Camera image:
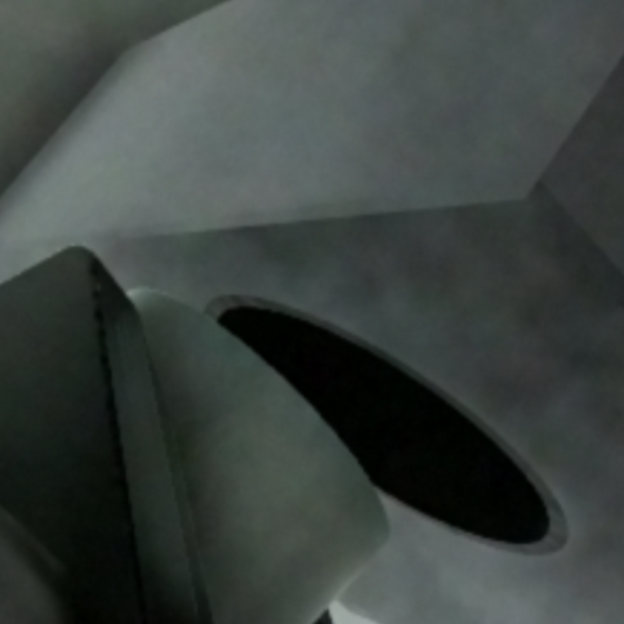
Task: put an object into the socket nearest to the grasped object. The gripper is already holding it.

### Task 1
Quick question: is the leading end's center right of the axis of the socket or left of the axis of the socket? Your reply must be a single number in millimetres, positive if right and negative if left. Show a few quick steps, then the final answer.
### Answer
Leading end at (250, 416), socket at (369, 426)
Gap along the axis ≈ 4.3 mm
Pushed straight in, it lands at (286, 365)
Its miss has a component of 102.8 px left
Scale that way ≈ 15.69 px/mm
Offset = 102.8 / 15.69 = 6.6 mm
Answer: -6.6
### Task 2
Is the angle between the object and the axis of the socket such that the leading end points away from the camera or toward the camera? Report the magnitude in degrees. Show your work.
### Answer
If it were straight, the object would be seen about 76° from end-on
It's seen about 75° from end-on
Its tail end leans 76 - 75 = 1° toward the camera, so its leading end points away from the camera
Answer: Away, 1 degree
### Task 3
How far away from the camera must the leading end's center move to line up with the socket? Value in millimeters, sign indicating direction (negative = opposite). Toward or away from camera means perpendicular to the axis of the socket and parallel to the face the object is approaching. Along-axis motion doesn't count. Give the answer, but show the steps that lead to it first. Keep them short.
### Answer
Leading end at (250, 416), socket at (369, 426)
Gap along the axis ≈ 4.3 mm
Pushed straight in, it lands at (286, 365)
Its miss has a component of 3.5 px toward the camera
Scale that way ≈ 4.51 px/mm
Offset = 3.5 / 4.51 = 0.8 mm
Answer: +0.8
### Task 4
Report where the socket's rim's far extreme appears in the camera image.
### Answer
(336, 461)
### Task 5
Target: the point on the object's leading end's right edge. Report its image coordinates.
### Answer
(386, 544)
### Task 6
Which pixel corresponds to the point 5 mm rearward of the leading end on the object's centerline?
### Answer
(197, 469)
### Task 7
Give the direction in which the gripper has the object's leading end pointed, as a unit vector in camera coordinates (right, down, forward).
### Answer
[0.72, -0.65, 0.23]
